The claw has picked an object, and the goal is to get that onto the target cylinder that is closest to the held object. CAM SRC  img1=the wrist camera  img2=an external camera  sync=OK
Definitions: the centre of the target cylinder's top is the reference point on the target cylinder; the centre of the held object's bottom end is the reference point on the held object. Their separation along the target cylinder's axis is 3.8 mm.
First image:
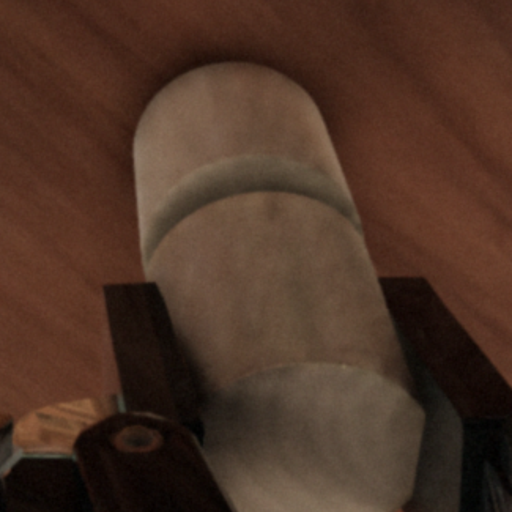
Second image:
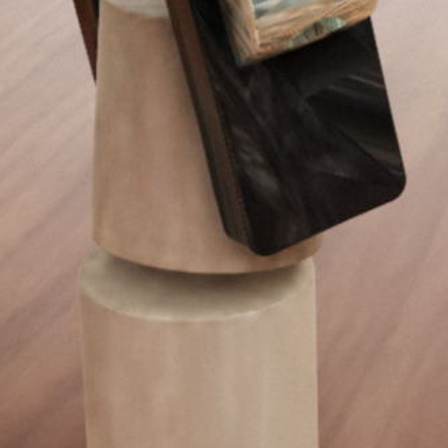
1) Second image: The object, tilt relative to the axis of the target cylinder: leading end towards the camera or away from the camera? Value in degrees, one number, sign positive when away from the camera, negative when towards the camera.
-5
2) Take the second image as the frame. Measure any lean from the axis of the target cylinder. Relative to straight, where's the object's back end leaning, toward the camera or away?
It's leaning away from the camera.
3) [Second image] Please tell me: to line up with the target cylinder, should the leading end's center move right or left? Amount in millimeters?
1.4 mm left
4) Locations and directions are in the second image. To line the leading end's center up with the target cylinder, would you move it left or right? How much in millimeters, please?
1.4 mm left
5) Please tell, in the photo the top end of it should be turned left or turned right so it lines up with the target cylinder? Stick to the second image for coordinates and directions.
left
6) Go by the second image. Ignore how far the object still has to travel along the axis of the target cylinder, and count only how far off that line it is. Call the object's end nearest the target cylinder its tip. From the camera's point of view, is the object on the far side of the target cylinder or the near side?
The far side
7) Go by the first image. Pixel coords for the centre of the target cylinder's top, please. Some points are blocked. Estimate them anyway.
[252, 253]
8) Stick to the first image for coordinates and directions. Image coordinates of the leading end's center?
[256, 280]
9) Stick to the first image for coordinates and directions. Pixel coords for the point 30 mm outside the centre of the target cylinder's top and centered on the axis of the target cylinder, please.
[285, 403]
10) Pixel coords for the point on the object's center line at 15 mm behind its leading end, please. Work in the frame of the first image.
[278, 362]
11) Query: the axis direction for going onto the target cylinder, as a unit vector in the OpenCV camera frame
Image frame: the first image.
[0.04, -0.40, 0.91]
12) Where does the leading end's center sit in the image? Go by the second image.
[207, 235]
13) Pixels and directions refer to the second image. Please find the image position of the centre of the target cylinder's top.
[196, 267]
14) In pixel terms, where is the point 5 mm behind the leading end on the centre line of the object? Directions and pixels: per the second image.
[208, 196]
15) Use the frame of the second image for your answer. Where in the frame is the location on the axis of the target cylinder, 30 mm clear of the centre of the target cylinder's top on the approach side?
[188, 34]
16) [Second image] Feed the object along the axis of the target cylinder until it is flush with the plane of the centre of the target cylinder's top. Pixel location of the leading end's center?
[207, 263]
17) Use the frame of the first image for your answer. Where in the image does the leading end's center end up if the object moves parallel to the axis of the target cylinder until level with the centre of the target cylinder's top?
[253, 264]
